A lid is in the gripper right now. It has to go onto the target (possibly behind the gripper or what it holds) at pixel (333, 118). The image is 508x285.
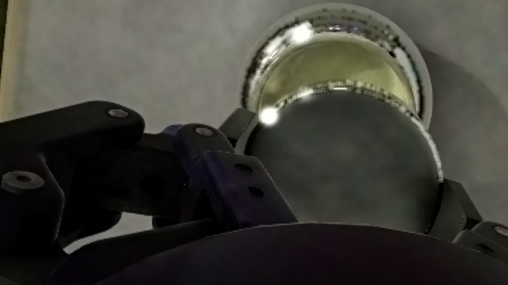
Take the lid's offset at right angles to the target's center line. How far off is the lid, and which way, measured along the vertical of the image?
12.7 mm toward the bottom
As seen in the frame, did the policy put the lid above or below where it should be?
Below
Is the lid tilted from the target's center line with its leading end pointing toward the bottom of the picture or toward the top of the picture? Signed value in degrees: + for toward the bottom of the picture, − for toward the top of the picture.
0.9
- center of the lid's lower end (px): (340, 175)
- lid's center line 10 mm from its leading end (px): (340, 185)
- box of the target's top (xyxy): [250, 34, 416, 196]
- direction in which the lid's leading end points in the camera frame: [0.00, -0.25, 0.97]
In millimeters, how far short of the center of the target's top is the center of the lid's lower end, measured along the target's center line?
Hard to tell from nearly end-on: probably 18 to 39 mm. A look from the side would settle it.
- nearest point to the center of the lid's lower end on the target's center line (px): (333, 137)
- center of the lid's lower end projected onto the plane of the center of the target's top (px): (340, 151)
